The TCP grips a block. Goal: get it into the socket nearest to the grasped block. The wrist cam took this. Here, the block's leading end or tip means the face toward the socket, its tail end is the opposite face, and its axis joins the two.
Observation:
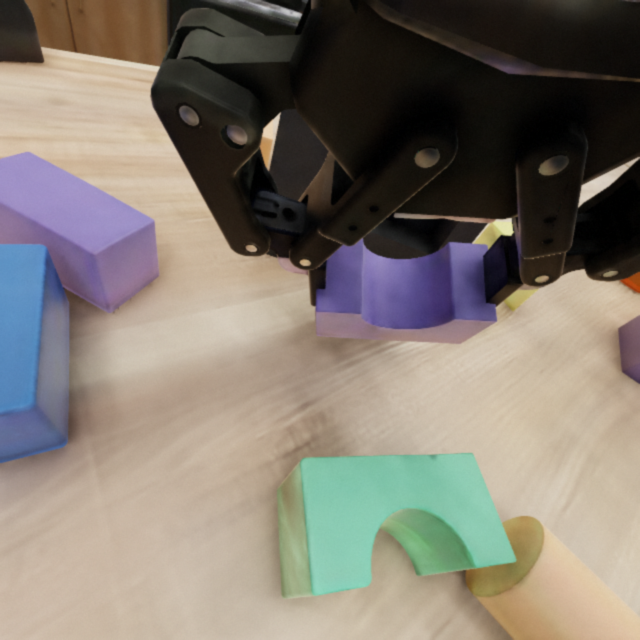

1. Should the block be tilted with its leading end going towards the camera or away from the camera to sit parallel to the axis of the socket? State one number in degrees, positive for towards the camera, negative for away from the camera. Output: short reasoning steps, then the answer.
If it were straight, the block would be seen about 36° from end-on
It's seen about 61° from end-on
Its tail end leans 61 - 36 = 25° away from the camera, so its leading end points towards the camera
Answer: -25
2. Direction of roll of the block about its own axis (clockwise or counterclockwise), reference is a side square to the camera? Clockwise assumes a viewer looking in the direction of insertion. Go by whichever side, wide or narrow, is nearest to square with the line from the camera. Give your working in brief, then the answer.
Across its leading end, its midline runs from (319, 255) to (470, 264)
Square to the camera, that would run from (320, 263) to (475, 256)
So it's rolled about 12° clockwise
Answer: Clockwise
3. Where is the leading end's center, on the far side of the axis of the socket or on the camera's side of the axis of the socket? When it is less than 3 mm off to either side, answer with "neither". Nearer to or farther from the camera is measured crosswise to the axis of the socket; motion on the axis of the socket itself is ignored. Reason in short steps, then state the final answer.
Leading end at (394, 259), socket at (394, 207)
Gap along the axis ≈ 46.2 mm
Pushed straight in, it lands at (394, 213)
Its miss has a component of 5.7 px away from the camera
Scale that way ≈ 1.55 px/mm
Offset = 5.7 / 1.55 = 3.7 mm
Answer: Far side
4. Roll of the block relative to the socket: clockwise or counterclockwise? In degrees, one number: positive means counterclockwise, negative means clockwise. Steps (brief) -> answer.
Across its leading end, its midline runs from (319, 255) to (470, 264)
Matched to the socket, that would run from (321, 245) to (459, 272)
So it's rolled about 15° counterclockwise
Answer: 15
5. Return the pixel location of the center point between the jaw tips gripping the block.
(392, 301)
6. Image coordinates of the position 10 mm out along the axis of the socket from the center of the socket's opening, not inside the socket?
(394, 216)
